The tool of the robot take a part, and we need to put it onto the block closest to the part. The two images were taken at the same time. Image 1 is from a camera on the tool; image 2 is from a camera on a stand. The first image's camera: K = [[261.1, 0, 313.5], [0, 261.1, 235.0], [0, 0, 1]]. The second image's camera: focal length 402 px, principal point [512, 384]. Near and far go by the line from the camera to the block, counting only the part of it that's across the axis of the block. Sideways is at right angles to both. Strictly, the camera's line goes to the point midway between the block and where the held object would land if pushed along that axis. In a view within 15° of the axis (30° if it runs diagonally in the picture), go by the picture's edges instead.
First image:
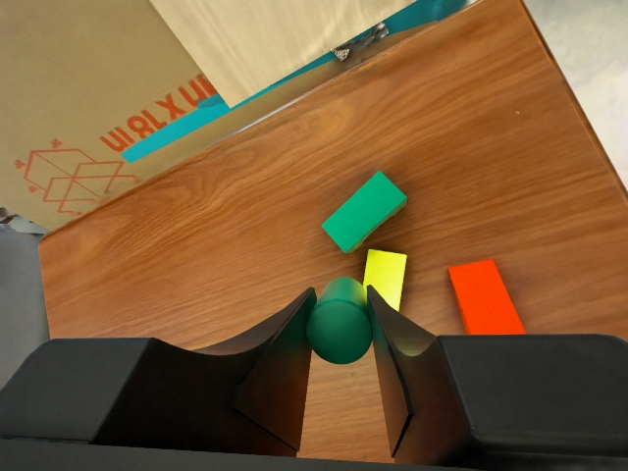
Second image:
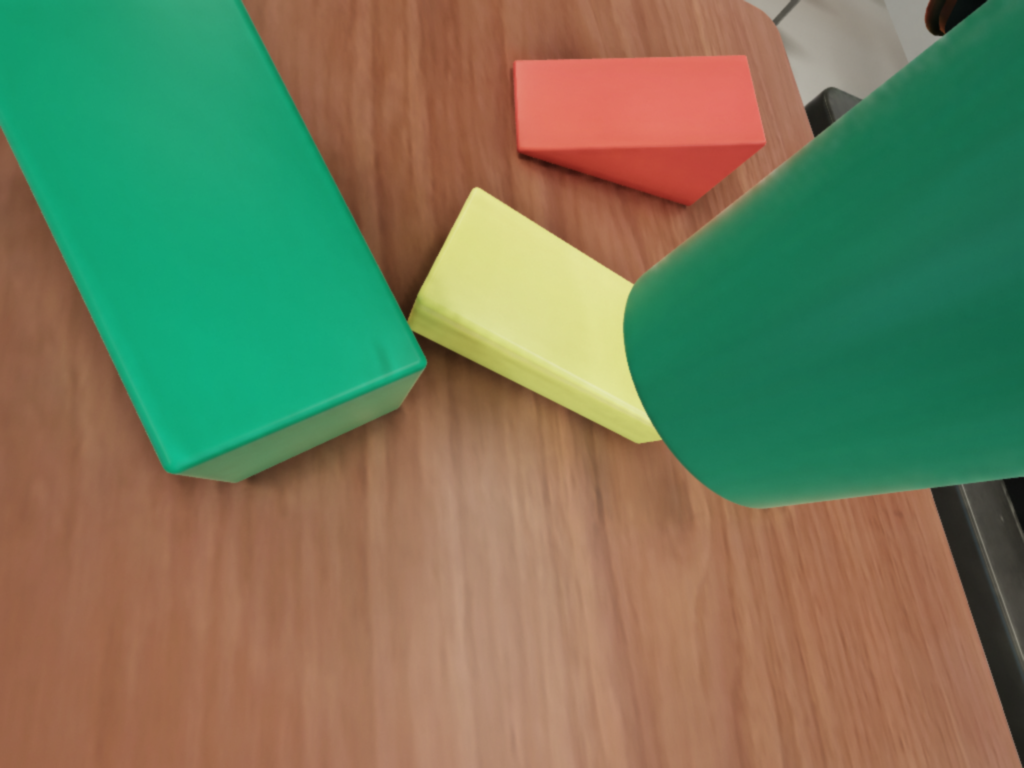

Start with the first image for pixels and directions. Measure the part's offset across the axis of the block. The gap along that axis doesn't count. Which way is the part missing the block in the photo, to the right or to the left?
It's missing it to the left.

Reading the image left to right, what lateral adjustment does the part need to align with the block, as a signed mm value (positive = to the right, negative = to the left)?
+22 mm

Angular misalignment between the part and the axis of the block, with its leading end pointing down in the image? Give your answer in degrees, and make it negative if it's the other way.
-5

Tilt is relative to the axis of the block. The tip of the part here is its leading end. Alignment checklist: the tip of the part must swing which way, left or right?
right

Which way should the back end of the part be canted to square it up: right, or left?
It should be canted left.

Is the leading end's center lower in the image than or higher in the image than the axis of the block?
lower
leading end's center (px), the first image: [344, 298]
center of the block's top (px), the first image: [381, 291]
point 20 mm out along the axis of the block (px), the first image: [379, 295]
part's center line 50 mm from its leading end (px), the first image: [340, 325]
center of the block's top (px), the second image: [583, 313]
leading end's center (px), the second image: [714, 378]
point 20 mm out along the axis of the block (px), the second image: [652, 263]
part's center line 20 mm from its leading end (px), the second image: [940, 281]
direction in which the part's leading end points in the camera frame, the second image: [-0.49, 0.37, 0.79]
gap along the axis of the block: 30 mm
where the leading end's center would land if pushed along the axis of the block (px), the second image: [577, 420]
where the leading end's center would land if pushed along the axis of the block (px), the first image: [352, 292]
